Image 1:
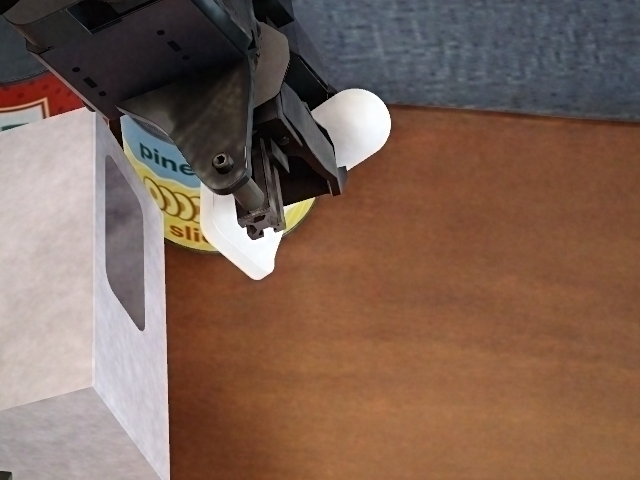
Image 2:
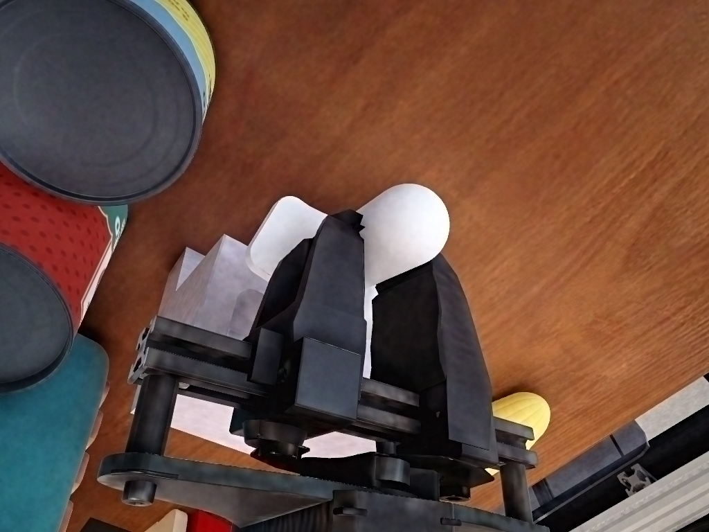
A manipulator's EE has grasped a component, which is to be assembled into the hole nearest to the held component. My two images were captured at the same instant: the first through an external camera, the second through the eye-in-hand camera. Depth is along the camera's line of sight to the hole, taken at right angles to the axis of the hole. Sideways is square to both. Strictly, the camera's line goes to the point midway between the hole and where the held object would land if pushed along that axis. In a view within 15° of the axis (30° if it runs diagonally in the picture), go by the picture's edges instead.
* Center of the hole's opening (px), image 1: (125,242)

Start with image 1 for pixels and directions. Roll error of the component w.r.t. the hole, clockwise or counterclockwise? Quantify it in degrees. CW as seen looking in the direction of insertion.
9.2° clockwise

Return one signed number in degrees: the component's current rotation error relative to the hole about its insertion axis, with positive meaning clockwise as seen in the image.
9.2
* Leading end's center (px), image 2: (324,271)
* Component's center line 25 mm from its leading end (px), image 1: (296,161)

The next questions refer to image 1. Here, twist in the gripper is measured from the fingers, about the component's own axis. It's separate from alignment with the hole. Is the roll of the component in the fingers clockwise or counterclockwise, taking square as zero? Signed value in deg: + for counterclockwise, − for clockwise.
-14.2
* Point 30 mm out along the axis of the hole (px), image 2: (350,306)

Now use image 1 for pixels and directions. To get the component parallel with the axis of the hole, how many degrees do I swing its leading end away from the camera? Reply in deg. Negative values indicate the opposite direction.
-12.8

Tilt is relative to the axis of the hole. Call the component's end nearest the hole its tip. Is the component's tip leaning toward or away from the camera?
It's leaning away from the camera.
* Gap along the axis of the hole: 28.8 mm
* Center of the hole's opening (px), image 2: (297,347)
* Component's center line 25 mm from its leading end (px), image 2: (363,251)
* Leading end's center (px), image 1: (230,207)
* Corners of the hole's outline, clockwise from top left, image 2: (241,283), (359,340), (353,410), (221,354)
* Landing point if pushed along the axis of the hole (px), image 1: (136,233)
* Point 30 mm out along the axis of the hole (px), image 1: (224,214)
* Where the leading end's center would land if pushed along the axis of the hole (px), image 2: (276,313)

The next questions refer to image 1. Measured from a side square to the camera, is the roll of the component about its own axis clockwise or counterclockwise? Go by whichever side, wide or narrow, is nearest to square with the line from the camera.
Counterclockwise

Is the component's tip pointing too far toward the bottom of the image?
Yes
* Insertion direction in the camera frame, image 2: [-0.60, 0.50, 0.63]

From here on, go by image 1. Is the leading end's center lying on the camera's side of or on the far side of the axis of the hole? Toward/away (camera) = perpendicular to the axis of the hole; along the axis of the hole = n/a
Far side

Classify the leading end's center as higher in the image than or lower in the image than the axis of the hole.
Higher

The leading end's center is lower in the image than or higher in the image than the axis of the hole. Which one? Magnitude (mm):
1.5 mm higher
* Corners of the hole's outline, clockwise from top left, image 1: (105,146), (143,206), (145,339), (105,281)

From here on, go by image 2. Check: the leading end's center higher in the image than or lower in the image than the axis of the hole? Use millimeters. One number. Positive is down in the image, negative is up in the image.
-13.2

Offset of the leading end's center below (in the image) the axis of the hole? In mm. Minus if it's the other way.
-13.2
